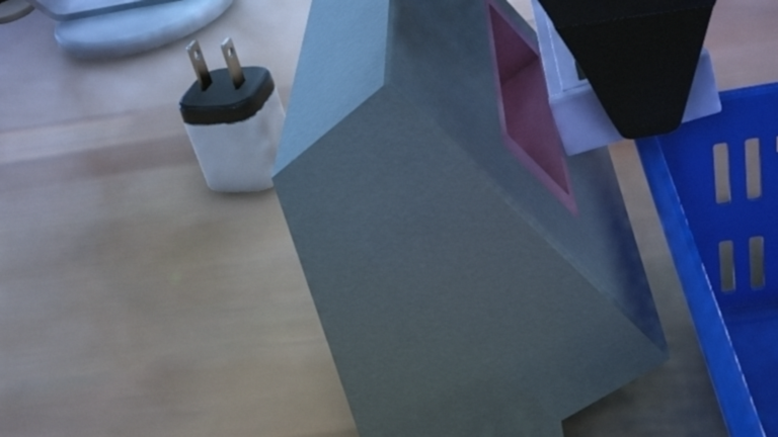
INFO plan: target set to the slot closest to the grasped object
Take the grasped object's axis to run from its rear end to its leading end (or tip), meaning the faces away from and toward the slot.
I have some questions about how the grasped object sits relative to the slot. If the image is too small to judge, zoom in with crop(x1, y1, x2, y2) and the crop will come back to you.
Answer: crop(408, 0, 778, 370)
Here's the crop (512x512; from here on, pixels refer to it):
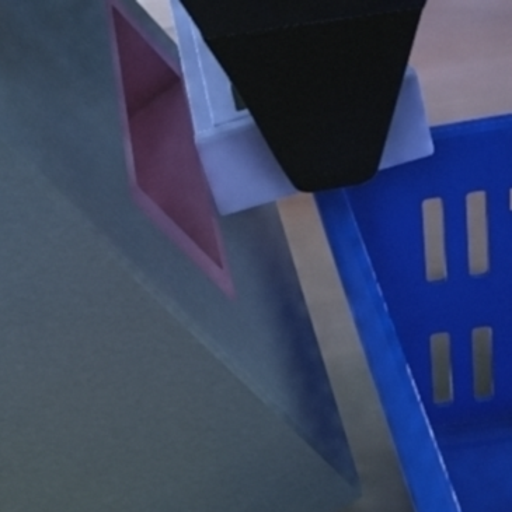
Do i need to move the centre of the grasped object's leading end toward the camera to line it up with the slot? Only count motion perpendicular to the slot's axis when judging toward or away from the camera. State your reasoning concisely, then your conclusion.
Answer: Leading end at (189, 88), slot at (161, 123)
Gap along the axis ≈ 4.0 mm
Pushed straight in, it lands at (170, 102)
Its miss has a component of 20.5 px away from the camera
Scale that way ≈ 1.4 px/mm
Offset = 20.5 / 1.4 = 14.6 mm
=> yes
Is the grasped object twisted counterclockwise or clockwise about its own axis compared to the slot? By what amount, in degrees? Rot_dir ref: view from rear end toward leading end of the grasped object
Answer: counterclockwise, 2°
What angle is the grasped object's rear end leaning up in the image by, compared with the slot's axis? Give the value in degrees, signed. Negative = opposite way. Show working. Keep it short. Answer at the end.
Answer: Leading end at (189, 88)
10 mm back along its center line: (246, 69)
If it were straight, that would be at (236, 51)
The difference has a component of 20.4 px down in the image
At about 5.92 px/mm, that's 20.4 / 5.92 = 3.4 mm
Its rear end leans asin(3.4 / 10) = 20° that way, so its leading end points up in the image
=> -20
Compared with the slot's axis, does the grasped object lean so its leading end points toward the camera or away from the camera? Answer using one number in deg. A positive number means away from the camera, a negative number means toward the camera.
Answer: -9
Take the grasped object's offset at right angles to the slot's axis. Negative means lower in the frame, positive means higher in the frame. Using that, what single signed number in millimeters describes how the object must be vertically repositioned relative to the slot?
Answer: -1.9 mm
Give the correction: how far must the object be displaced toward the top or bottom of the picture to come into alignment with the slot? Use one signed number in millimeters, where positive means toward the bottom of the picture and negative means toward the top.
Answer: +1.9 mm
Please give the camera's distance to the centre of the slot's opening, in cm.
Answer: 22.0 cm
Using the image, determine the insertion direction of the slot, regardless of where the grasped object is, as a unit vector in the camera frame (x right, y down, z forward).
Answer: [-0.73, 0.54, 0.42]
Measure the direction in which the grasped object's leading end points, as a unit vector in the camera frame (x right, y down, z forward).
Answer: [-0.93, 0.27, 0.25]
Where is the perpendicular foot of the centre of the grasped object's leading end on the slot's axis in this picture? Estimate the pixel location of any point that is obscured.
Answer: (181, 109)
